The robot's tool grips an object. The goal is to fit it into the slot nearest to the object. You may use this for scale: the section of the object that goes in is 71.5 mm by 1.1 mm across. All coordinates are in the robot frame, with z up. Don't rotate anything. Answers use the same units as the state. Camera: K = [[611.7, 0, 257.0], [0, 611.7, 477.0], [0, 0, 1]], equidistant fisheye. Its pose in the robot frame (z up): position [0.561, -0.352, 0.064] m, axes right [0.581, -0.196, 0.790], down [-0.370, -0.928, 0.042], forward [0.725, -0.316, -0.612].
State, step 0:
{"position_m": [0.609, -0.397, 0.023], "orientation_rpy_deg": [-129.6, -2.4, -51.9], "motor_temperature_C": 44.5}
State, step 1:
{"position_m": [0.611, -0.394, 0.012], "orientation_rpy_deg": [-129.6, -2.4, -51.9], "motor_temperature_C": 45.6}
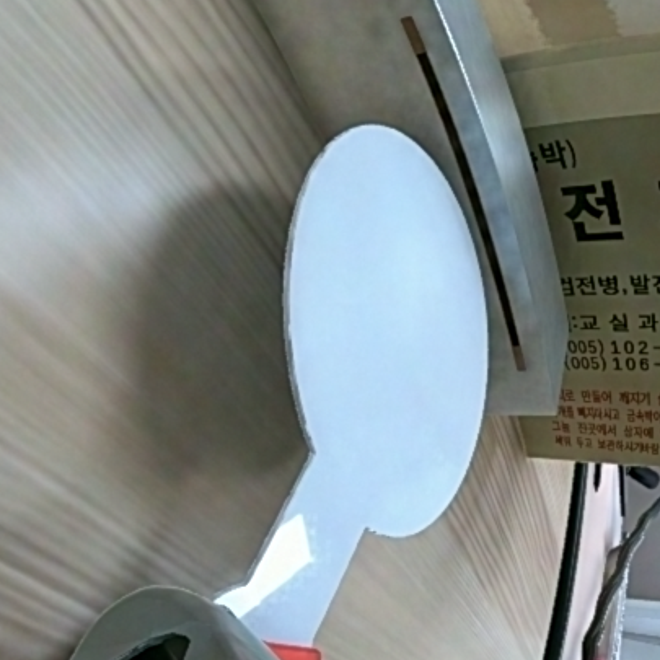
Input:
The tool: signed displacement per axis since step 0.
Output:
[0.002, 0.003, -0.011]
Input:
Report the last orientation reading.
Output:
[-129.6, -2.4, -51.9]
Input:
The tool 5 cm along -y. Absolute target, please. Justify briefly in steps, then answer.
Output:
Now at [0.611, -0.394, 0.012]
Move by [0.000, -0.050, 0.000]
x: 0.611 + 0.000 = 0.611
y: -0.394 - 0.050 = -0.444
z: 0.012 + 0.000 = 0.012
=> [0.611, -0.444, 0.012]
